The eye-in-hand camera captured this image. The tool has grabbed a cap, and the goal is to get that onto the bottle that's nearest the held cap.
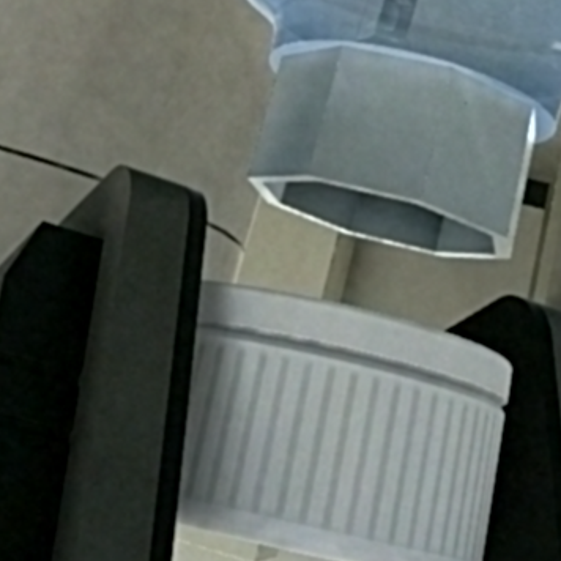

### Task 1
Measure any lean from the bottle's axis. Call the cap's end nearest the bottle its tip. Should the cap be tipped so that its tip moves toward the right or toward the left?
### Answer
Its tip should move toward the right.
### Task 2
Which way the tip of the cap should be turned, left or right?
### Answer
It should be turned to the right.
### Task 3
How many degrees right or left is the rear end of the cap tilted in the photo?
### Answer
3° right.
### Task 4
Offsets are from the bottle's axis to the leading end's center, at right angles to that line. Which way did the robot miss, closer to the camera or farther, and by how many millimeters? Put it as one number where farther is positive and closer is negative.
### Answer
-13.3 mm
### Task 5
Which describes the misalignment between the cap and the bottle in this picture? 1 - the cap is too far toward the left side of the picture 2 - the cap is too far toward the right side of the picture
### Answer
1
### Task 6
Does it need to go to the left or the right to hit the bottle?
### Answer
right
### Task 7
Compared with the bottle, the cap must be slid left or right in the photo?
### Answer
Right
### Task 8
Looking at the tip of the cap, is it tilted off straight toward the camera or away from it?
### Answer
Away
